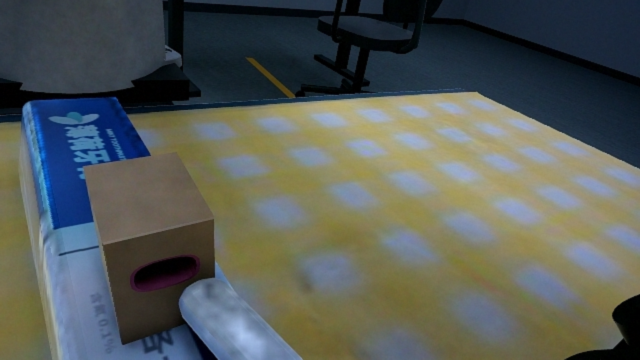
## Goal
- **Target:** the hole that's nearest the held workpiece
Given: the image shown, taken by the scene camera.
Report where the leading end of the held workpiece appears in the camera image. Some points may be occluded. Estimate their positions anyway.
[193, 285]
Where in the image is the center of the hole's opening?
[166, 273]
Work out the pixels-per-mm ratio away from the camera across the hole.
2.7
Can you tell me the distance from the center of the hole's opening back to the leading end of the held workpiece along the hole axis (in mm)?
2
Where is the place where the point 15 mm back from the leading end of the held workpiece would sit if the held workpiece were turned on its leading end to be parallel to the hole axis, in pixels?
[211, 326]
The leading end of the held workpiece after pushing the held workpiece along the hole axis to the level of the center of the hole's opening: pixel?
[191, 280]
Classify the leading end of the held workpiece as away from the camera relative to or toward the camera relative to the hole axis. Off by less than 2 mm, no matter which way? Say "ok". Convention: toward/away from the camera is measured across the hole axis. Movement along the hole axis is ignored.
Away
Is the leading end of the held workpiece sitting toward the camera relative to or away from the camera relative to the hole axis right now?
Away
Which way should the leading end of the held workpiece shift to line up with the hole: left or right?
Left
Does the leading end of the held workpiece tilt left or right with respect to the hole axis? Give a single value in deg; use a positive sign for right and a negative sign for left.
-13.5
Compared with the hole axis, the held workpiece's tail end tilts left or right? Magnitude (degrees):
13.5° right
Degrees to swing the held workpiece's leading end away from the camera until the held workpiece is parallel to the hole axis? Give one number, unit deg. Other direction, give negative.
7.2
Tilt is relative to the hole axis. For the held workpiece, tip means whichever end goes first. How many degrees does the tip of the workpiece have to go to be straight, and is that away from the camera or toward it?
7.2°, away from the camera
